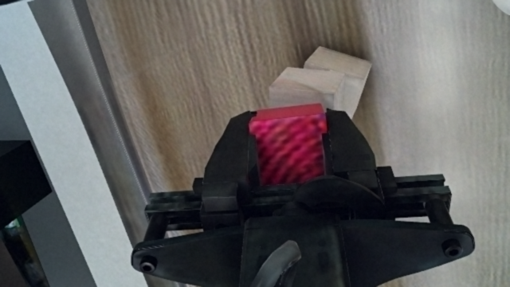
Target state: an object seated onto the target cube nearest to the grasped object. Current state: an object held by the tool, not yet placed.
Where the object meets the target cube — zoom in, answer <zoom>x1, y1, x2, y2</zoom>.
<zoom>230, 50, 370, 190</zoom>
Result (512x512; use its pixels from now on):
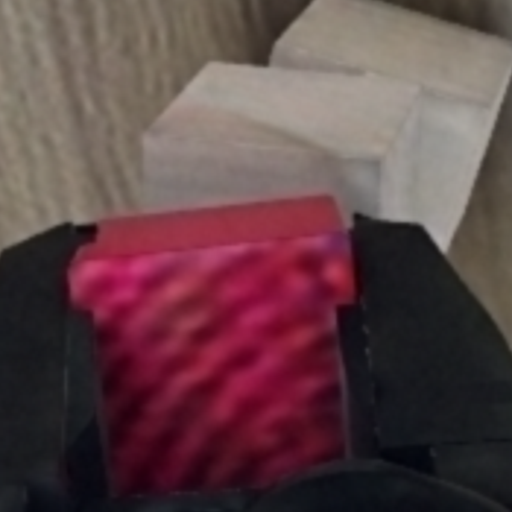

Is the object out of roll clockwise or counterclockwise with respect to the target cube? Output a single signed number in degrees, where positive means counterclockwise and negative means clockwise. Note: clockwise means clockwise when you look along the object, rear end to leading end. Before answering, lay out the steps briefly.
Across its leading end, its midline runs from (107, 338) to (347, 313)
Matched to the target cube, that would run from (106, 319) to (347, 333)
So it's rolled about 10° counterclockwise
Answer: 10

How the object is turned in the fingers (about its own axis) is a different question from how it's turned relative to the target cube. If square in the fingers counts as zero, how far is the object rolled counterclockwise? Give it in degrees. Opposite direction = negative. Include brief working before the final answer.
Across its leading end, its midline runs from (107, 338) to (347, 313)
Square in the fingers, that would run from (106, 335) to (347, 317)
So it's rolled about 2° counterclockwise
Answer: 2

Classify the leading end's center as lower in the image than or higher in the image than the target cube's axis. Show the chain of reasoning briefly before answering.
Leading end at (226, 326), target cube at (255, 258)
Gap along the axis ≈ 13.0 mm
Pushed straight on, it lands at (254, 281)
Its miss has a component of 23.8 px down in the image
Scale that way ≈ 7.32 px/mm
Offset = 23.8 / 7.32 = 3.3 mm
Answer: lower

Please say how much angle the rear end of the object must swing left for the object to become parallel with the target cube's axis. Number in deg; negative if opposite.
14

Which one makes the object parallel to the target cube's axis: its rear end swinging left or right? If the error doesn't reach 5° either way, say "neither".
left

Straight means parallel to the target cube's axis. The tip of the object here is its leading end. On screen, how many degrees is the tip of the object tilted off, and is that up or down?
14°, down

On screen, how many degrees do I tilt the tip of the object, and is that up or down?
14°, up

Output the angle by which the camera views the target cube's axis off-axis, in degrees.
28°

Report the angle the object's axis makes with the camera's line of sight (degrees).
13°

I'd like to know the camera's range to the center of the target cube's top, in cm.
21.3 cm

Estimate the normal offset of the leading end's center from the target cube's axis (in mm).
3.2 mm
